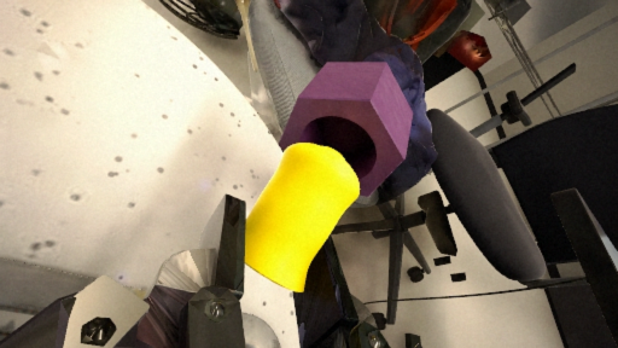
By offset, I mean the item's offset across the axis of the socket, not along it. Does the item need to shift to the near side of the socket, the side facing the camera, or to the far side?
far
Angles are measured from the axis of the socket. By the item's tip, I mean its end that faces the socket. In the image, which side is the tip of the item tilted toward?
Right
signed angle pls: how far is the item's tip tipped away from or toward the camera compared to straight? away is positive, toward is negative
-33°
